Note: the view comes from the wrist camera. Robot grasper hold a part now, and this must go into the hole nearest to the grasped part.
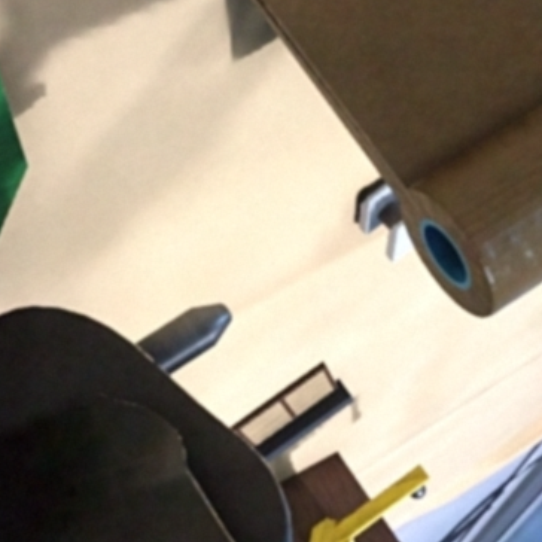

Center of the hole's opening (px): [445, 254]
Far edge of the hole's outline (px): [435, 259]
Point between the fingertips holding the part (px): [69, 378]
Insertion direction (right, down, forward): [0.84, -0.51, 0.18]
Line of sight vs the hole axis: 70.5 degrees
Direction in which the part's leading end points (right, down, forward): [0.83, -0.52, 0.21]
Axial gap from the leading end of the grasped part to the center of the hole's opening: 32 mm
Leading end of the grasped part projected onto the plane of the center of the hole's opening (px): [421, 191]
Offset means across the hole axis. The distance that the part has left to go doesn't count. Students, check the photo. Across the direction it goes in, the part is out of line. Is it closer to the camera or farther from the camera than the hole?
Closer
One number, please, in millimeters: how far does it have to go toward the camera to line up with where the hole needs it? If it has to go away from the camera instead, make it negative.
-6 mm
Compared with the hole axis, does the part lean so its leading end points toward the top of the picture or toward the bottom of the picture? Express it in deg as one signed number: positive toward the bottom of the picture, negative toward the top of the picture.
-1.0
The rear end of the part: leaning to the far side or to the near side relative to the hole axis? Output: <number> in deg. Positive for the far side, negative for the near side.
-1.4
